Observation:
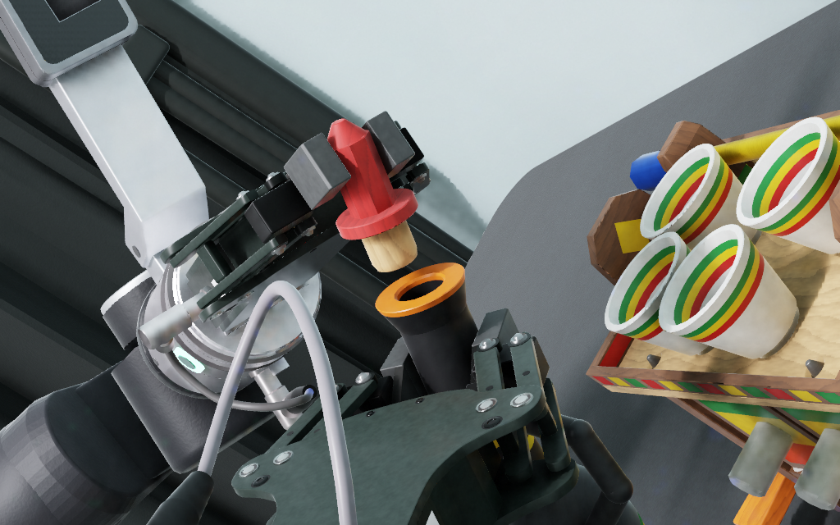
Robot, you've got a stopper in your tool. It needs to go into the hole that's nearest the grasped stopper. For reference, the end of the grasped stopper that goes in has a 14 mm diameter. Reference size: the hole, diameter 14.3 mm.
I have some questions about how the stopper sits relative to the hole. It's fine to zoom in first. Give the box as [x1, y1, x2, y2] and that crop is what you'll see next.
[270, 60, 560, 350]
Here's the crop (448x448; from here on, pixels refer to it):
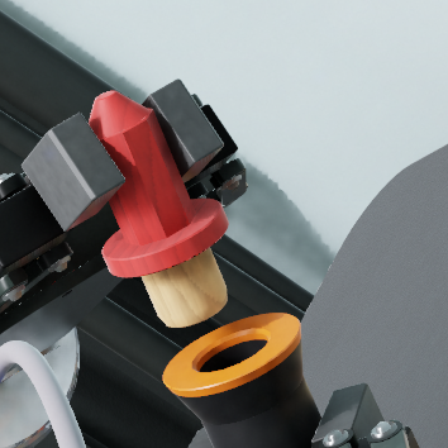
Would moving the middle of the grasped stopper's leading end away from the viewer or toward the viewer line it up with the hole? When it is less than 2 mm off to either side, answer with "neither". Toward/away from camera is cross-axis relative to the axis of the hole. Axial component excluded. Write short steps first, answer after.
Leading end at [196, 312], hole at [230, 350]
Gap along the axis ≈ 7.1 mm
Pushed straight in, it lands at [211, 344]
Its miss has a component of 13.3 px away from the viewer
Scale that way ≈ 1.86 px/mm
Offset = 13.3 / 1.86 = 7.2 mm
Final answer: Toward
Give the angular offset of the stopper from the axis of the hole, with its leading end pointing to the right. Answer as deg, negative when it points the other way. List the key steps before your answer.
Leading end at [196, 312]
30 mm back along its center line: [136, 170]
If it were straight, that would be at [133, 171]
The difference has a component of 3.0 px to the right
At about 5.45 px/mm, that's 3.0 / 5.45 = 0.6 mm
Its tail end leans asin(0.6 / 30) = 1° that way, so its leading end points to the left
Final answer: -1
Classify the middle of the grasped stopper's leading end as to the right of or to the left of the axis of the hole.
Left
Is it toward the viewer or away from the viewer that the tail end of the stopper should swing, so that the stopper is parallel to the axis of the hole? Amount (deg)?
Away, 1°
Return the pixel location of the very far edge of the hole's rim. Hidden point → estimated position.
[225, 337]
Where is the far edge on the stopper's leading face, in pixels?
[191, 301]
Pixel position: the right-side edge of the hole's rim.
[267, 333]
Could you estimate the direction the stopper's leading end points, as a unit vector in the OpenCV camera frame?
[0.36, 0.87, 0.35]
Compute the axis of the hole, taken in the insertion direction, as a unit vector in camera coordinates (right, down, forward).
[0.38, 0.86, 0.34]
